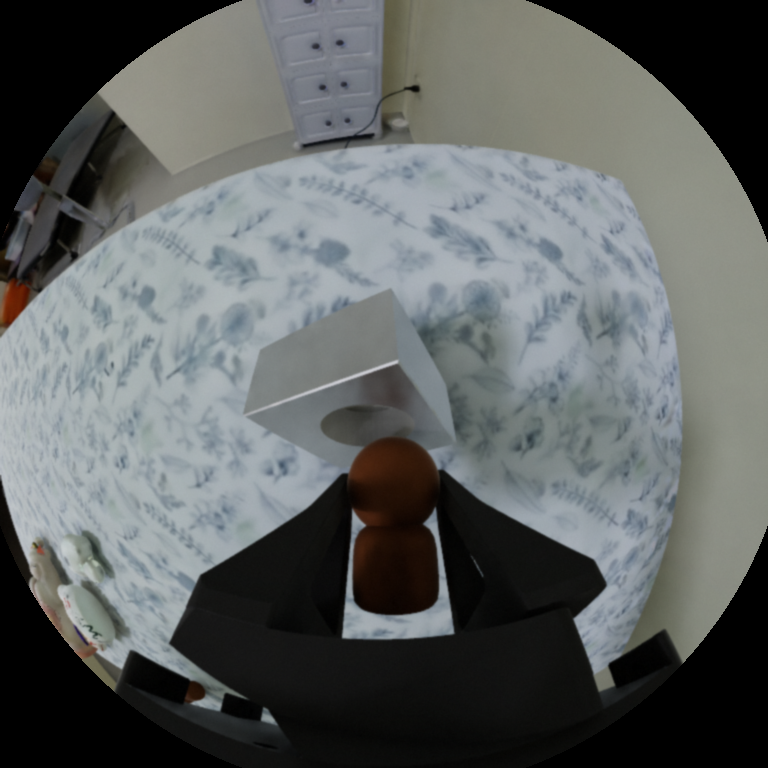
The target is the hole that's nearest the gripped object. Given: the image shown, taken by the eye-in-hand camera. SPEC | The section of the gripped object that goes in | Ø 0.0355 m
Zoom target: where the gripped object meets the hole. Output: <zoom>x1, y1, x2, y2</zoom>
<zoom>210, 290, 570, 650</zoom>
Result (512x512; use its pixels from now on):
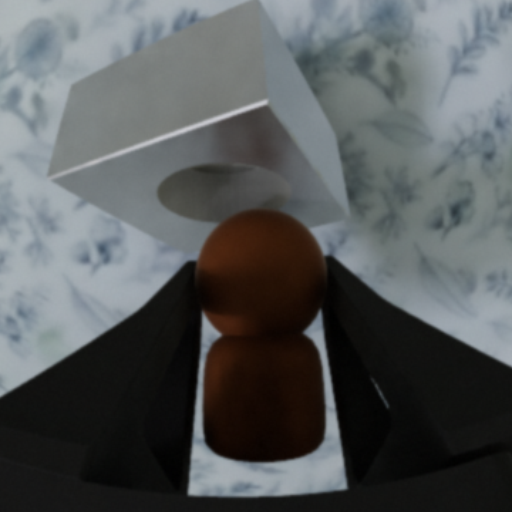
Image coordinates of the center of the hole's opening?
[224, 197]
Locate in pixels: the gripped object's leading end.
[259, 210]
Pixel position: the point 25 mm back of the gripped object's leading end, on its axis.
[261, 298]
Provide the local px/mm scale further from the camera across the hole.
1.6
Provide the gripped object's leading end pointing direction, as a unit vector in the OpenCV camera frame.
[-0.02, -0.89, 0.46]
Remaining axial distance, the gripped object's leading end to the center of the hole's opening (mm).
1.3 mm
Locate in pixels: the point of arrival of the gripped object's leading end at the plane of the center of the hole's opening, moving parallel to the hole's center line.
[259, 206]
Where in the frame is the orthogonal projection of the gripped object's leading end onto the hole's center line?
[224, 201]
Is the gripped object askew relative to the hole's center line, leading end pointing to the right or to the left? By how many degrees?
right, 1 degree
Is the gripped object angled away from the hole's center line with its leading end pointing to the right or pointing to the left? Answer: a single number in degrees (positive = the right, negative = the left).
1
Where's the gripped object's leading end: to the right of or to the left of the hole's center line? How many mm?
right, 9.6 mm
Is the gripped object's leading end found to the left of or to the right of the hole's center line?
right
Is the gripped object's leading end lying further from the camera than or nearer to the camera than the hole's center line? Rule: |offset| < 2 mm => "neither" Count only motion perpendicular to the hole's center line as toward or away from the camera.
further
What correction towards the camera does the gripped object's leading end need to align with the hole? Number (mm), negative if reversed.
6.8
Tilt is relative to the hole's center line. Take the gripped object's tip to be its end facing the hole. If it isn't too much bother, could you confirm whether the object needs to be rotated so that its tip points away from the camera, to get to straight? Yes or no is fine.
Yes
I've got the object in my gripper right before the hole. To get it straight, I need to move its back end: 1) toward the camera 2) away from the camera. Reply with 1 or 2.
1
